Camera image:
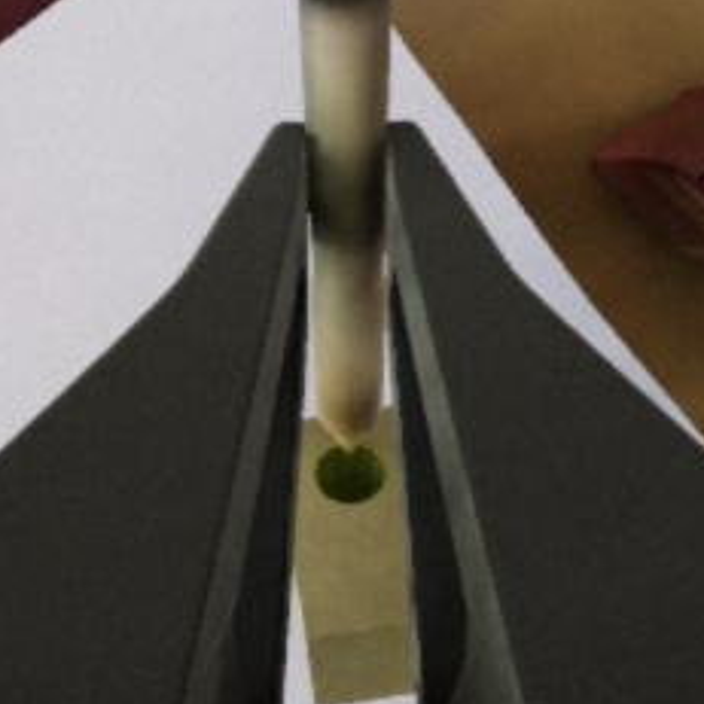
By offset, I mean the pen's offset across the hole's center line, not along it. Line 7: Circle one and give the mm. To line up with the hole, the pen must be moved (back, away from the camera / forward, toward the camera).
Forward, toward the camera, 3.9 mm
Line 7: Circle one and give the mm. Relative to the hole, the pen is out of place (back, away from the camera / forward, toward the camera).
Back, away from the camera, 3.9 mm
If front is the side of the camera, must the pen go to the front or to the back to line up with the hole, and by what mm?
To the front, 3.9 mm.
